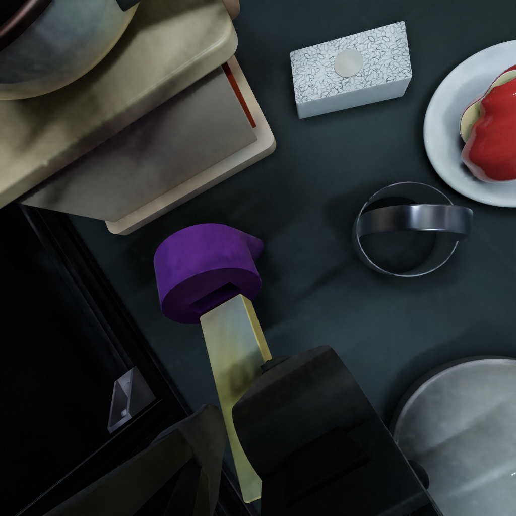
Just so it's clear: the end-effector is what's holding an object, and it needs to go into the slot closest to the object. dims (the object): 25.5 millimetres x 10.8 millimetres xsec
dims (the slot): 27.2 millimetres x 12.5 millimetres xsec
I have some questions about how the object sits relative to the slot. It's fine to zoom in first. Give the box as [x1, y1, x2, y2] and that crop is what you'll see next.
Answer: [140, 260, 310, 430]
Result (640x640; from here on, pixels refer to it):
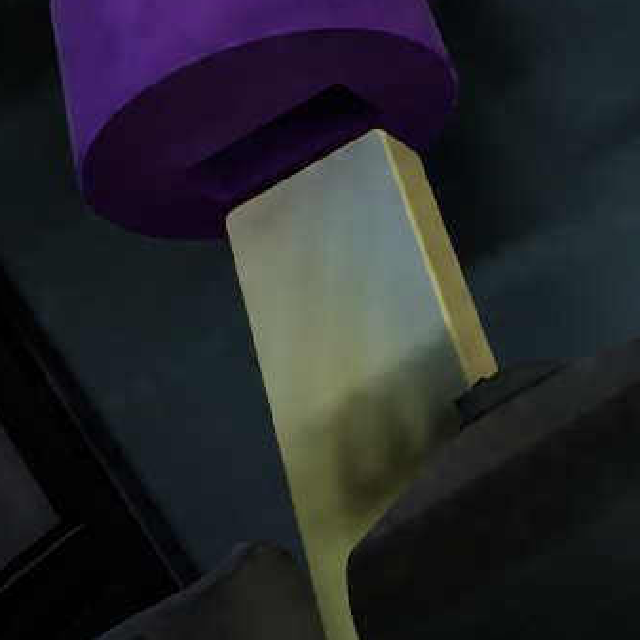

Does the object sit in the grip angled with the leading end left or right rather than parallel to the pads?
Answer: Right

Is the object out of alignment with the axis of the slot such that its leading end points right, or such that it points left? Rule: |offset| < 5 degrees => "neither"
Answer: neither

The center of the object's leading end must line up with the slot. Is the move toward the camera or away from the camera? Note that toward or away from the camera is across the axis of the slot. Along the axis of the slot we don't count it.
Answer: Toward

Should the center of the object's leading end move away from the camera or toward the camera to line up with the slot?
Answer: Toward

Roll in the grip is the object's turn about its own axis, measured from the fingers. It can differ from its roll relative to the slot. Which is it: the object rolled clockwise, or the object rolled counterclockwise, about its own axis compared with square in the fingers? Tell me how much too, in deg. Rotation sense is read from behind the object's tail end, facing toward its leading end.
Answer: Counterclockwise, 5 degrees

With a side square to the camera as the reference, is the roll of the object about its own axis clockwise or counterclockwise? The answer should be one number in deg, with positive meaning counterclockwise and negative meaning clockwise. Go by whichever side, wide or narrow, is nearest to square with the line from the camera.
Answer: 24

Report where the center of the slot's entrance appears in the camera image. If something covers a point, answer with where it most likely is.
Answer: [278, 145]

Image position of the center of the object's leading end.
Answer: [320, 180]

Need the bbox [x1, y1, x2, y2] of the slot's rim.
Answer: [169, 81, 383, 203]

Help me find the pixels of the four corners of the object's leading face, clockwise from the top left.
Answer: [221, 214], [380, 123], [417, 148], [266, 233]

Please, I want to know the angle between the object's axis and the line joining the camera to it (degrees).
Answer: 63 degrees

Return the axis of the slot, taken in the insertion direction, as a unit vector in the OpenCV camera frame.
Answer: [-0.32, -0.76, 0.56]

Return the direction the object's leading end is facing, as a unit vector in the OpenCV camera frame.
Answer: [-0.33, -0.76, 0.56]

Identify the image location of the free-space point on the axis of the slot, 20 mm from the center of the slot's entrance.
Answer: [316, 280]

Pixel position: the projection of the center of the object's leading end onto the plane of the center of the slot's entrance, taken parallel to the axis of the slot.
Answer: [310, 147]
